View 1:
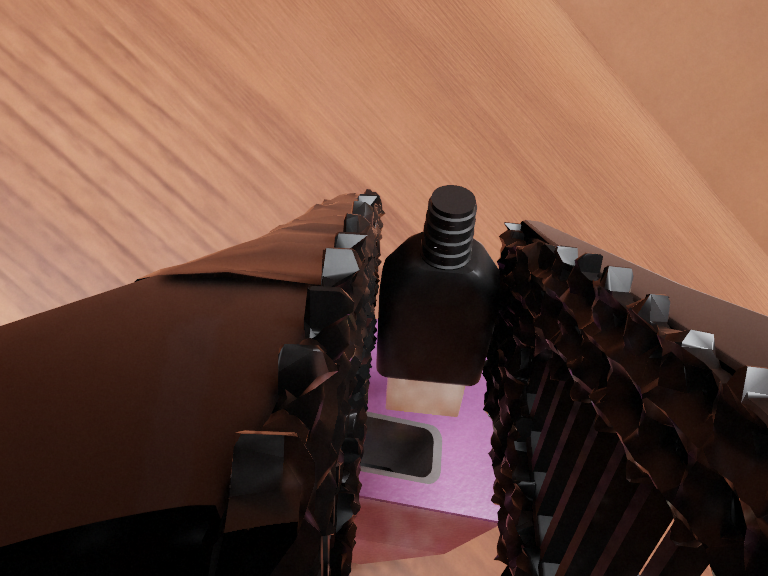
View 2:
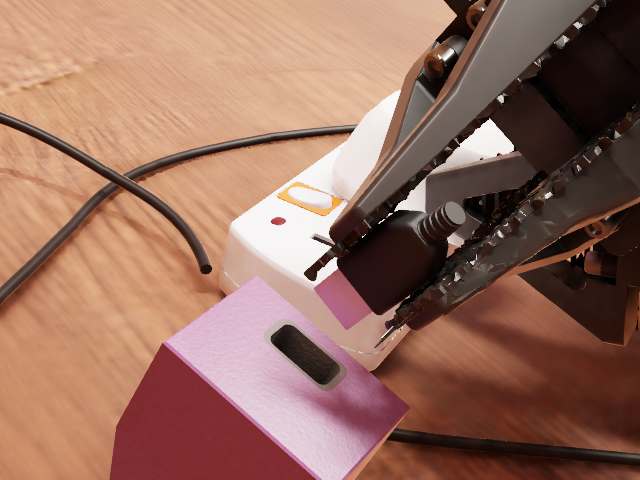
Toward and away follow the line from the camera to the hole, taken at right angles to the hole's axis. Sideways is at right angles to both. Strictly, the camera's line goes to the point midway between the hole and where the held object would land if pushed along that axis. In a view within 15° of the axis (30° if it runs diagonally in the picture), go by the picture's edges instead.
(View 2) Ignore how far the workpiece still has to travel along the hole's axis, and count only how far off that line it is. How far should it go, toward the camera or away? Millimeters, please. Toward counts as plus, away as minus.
-1.4 mm
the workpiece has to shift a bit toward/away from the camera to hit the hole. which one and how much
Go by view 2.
away, 1.4 mm
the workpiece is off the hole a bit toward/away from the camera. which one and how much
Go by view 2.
toward, 1.4 mm
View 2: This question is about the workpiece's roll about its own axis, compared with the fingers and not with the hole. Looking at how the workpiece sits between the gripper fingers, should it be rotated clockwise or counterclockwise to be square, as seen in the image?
Counterclockwise
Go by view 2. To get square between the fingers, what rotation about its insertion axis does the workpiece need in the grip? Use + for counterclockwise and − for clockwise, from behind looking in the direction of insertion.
2.4°
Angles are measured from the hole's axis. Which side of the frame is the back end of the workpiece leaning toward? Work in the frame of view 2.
Right
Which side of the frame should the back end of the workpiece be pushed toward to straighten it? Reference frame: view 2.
Left
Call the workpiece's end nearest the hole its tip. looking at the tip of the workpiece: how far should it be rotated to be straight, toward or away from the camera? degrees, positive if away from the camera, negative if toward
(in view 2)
-9.4°
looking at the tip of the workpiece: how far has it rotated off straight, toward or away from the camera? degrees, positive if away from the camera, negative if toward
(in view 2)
+9.4°
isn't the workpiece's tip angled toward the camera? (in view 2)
no
